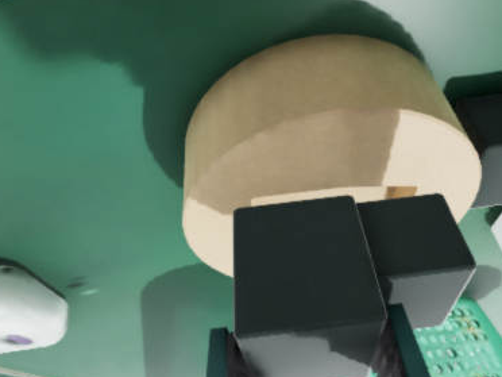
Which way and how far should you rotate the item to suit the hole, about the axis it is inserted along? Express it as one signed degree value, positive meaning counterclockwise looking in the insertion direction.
-2°
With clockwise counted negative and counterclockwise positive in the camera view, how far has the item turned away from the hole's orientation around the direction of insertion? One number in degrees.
+2°
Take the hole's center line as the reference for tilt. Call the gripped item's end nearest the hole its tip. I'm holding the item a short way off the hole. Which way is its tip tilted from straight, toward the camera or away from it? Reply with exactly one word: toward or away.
away
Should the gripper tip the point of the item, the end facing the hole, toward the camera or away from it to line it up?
Toward the camera
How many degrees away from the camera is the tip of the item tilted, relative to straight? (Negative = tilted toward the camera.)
5°
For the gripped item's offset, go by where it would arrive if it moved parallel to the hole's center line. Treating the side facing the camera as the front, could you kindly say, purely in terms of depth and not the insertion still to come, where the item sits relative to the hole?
In front of it
